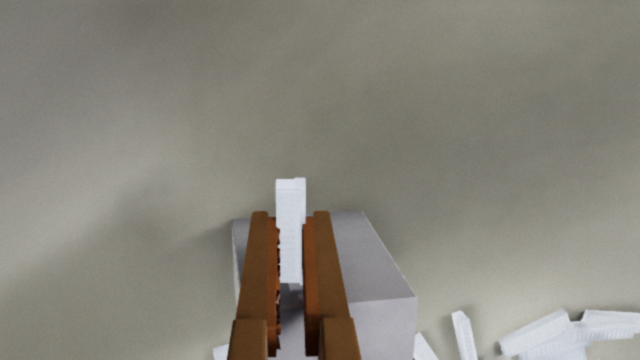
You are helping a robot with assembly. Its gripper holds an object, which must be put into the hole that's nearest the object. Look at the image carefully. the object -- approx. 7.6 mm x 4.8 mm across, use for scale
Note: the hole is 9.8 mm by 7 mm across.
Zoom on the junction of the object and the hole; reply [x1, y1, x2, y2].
[210, 170, 360, 320]
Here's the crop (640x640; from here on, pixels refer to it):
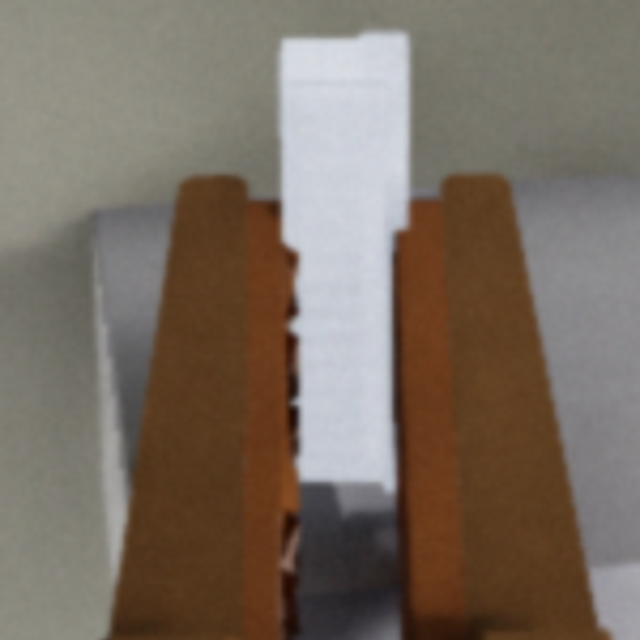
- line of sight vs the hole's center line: 59.1°

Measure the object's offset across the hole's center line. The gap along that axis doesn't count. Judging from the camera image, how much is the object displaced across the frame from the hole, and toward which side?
4 mm toward the left

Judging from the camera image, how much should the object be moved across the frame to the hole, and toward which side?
4 mm toward the right
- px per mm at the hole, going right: 15.2
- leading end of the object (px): (346, 470)
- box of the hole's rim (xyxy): [333, 466, 498, 534]
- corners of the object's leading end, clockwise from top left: (288, 448), (403, 447), (404, 493), (286, 494)
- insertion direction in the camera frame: [-0.01, 0.94, 0.35]

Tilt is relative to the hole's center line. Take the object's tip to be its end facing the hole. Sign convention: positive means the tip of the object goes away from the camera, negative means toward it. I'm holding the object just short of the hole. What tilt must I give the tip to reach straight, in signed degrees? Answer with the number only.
-7.2
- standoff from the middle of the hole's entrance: 2 mm
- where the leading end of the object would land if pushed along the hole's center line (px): (346, 497)
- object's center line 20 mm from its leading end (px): (345, 209)

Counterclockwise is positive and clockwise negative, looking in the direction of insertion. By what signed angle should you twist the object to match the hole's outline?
+8.6°

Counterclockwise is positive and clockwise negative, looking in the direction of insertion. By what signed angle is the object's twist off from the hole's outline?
-8.6°

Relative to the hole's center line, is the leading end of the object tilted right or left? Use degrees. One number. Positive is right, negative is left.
-0.1
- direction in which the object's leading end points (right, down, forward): [-0.02, 0.88, 0.47]
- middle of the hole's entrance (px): (414, 499)
